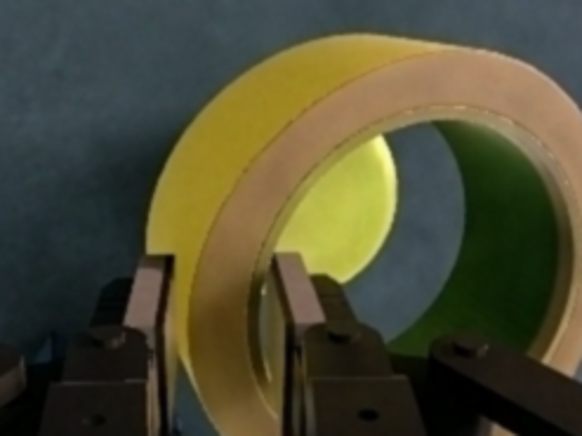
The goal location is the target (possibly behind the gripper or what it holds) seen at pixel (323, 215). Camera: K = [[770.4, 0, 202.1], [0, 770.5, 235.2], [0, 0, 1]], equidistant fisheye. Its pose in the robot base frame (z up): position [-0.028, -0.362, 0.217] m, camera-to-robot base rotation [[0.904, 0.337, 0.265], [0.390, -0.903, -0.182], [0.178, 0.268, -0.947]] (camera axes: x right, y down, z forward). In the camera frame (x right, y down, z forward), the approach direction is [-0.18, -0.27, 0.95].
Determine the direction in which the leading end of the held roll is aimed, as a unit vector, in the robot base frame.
[-0.05, 0.01, -1.00]
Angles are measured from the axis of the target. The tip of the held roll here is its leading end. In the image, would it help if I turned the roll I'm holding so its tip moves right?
Yes
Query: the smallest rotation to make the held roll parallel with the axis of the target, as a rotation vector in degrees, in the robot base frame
[0, -3, 0]
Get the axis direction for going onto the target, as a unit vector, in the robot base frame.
[0.00, 0.00, -1.00]
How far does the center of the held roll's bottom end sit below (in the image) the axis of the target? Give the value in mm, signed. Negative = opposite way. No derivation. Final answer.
+3
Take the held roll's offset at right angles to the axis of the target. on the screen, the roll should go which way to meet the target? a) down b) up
b
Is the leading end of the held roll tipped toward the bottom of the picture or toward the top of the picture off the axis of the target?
Up
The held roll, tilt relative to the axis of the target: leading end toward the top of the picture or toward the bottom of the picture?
Up
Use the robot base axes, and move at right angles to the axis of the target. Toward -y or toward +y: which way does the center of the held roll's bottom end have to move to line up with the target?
+y
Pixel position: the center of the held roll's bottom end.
(342, 230)
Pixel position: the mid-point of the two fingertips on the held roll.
(221, 311)
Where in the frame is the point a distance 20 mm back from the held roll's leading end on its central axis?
(374, 254)
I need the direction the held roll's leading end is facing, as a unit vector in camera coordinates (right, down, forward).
[-0.22, -0.29, 0.93]
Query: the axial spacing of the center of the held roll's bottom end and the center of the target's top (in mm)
4
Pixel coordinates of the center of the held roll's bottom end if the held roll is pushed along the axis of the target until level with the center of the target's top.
(338, 227)
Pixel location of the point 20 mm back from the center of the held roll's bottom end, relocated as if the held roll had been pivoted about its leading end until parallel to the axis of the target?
(371, 252)
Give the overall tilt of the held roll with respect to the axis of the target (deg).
3
